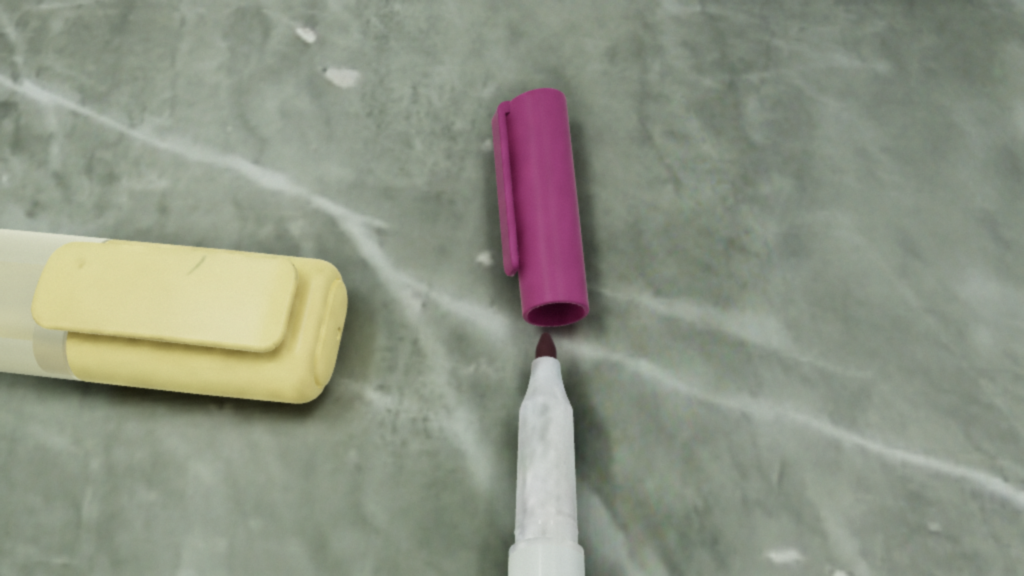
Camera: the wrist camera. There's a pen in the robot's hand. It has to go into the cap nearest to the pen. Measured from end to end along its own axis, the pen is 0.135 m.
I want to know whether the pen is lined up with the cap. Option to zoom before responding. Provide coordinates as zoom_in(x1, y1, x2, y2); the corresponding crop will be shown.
zoom_in(370, 200, 690, 520)
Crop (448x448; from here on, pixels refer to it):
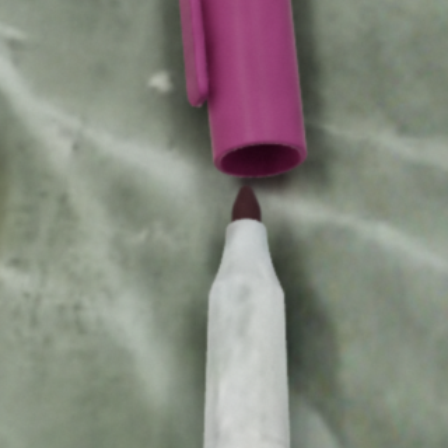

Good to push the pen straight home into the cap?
Not yet. Tilt the pen's rear end 4 degrees to the right and 14 degrees further from the camera, pivoting on its leading end. Shift the pen 2 mm to the right and 3 mm further from the camera. Then guide it straight in.
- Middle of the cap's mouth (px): (260, 160)
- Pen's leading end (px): (246, 187)
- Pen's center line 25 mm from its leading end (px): (246, 393)
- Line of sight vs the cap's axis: 67 degrees
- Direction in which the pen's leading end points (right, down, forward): [0.02, -0.79, 0.61]
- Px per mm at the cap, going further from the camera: 3.3
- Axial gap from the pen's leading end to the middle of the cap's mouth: 4 mm
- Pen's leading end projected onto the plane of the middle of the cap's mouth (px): (242, 150)
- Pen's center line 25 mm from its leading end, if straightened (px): (268, 411)
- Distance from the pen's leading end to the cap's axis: 4 mm
